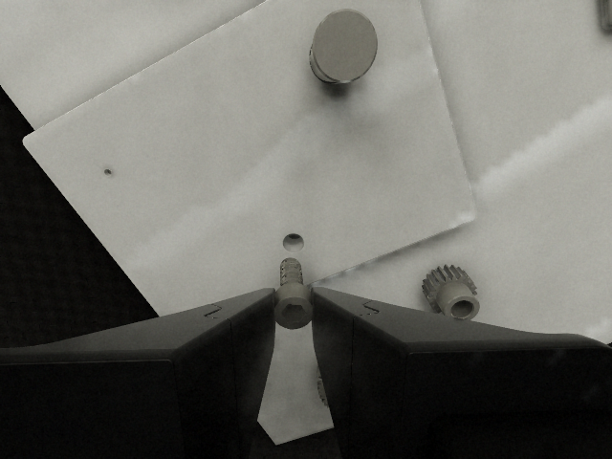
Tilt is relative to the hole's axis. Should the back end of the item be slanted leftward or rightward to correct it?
It should be slanted leftward.
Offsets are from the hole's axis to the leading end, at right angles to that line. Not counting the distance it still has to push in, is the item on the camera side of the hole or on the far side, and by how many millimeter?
On the far side, 1.8 mm.
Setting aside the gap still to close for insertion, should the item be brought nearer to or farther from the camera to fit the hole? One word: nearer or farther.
nearer
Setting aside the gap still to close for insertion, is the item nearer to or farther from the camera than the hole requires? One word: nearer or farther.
farther
